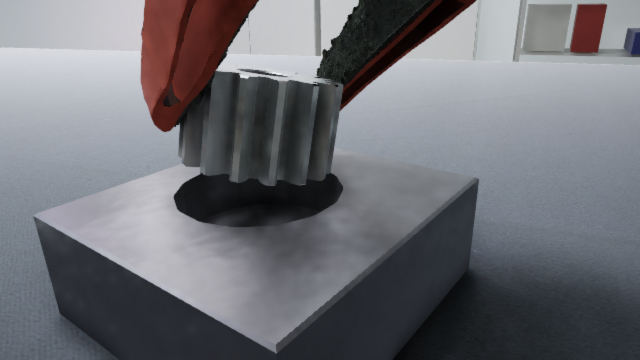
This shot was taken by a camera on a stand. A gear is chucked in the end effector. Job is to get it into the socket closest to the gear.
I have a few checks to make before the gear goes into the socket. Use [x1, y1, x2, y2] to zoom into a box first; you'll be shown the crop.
[100, 60, 370, 330]
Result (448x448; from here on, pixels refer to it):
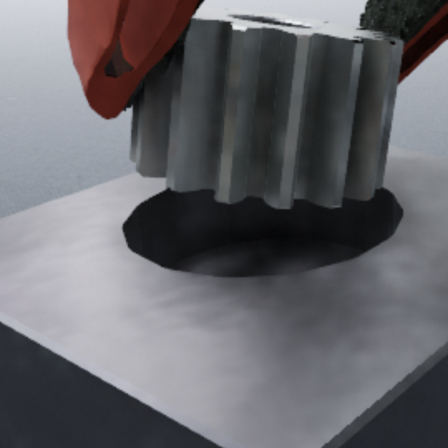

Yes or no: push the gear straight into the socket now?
No. Swing the gear's top 10° to the left and 5° toward the viewer, pivoting on its leading end. Move the gear 4.9 mm toward the viewer. Then push it straight in.

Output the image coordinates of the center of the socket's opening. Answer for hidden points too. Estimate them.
[265, 213]

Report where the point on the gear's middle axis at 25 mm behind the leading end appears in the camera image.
[274, 22]

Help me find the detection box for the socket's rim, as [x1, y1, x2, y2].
[123, 167, 401, 276]

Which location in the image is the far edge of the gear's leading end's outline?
[255, 143]

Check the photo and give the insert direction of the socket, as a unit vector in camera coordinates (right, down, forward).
[0.02, 0.93, 0.37]

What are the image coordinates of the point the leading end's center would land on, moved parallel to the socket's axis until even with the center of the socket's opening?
[261, 202]
